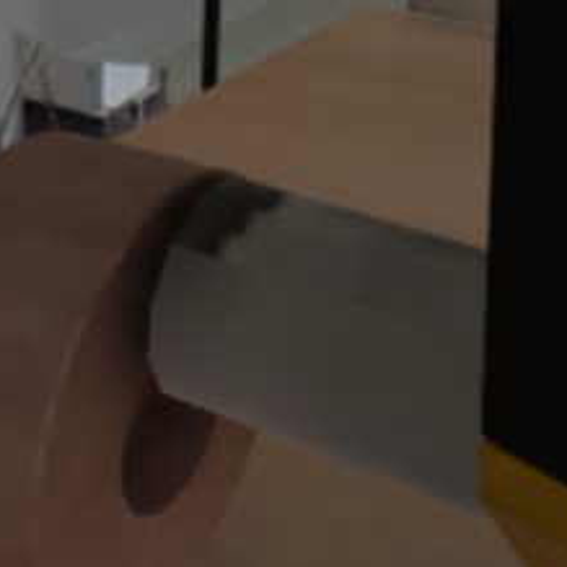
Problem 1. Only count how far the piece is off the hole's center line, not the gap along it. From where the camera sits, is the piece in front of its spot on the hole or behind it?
in front
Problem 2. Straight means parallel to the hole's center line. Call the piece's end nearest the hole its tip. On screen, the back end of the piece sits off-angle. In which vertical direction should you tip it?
Up
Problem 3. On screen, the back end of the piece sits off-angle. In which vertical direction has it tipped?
Down
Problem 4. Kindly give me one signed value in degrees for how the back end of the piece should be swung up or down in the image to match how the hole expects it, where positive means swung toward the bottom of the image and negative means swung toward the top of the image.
-3°
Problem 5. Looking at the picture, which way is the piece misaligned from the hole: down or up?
Up
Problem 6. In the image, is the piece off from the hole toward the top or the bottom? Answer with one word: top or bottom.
top
